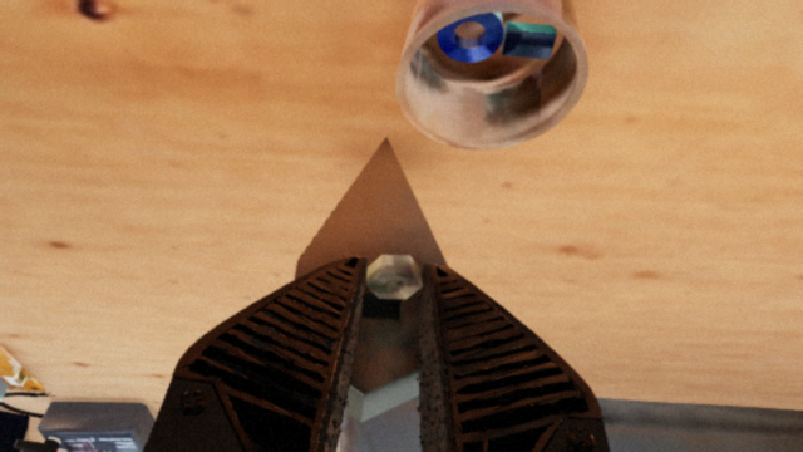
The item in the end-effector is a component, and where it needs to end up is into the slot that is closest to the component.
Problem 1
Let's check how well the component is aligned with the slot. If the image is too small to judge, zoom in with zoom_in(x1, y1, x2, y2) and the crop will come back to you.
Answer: zoom_in(310, 230, 460, 380)
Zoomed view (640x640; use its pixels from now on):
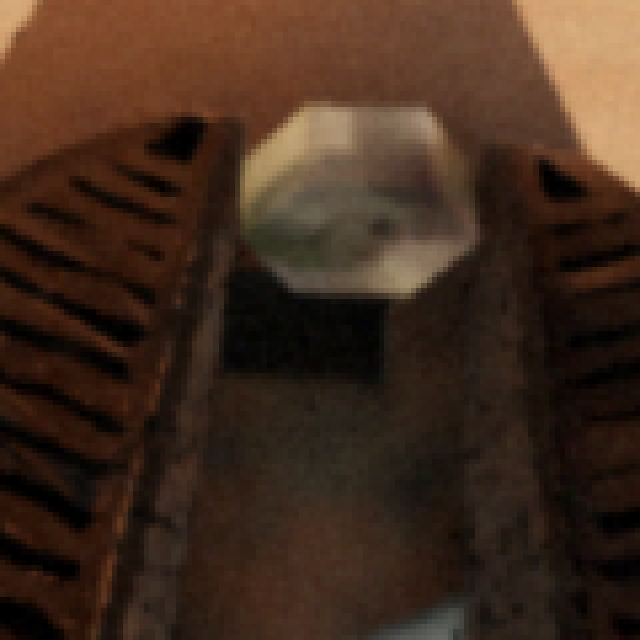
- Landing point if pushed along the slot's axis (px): (343, 304)

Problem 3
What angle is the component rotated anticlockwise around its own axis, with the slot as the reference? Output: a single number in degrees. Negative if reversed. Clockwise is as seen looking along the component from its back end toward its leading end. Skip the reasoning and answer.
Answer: 5

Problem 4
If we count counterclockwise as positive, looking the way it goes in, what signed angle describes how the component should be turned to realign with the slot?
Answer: -5°
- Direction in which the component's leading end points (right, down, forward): [-0.10, 0.61, 0.78]
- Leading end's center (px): (350, 256)
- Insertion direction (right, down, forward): [-0.09, 0.58, 0.81]

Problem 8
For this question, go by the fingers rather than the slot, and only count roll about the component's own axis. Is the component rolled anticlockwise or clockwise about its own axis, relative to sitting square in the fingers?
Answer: Anticlockwise

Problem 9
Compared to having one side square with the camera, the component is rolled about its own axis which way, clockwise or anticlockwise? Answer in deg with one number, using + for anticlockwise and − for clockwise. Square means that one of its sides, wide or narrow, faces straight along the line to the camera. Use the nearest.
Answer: 9
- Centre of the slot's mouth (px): (263, 321)
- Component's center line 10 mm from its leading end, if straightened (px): (363, 163)

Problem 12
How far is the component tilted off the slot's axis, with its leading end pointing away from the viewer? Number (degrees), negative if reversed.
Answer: -2

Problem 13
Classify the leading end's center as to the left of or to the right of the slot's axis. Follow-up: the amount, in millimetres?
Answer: Right, 4 mm

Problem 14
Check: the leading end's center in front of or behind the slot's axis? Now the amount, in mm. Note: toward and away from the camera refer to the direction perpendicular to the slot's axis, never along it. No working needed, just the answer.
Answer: Behind, 2 mm

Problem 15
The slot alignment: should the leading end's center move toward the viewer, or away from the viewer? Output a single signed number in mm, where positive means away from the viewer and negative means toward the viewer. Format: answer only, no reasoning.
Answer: -2
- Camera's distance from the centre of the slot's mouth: 15.5 cm
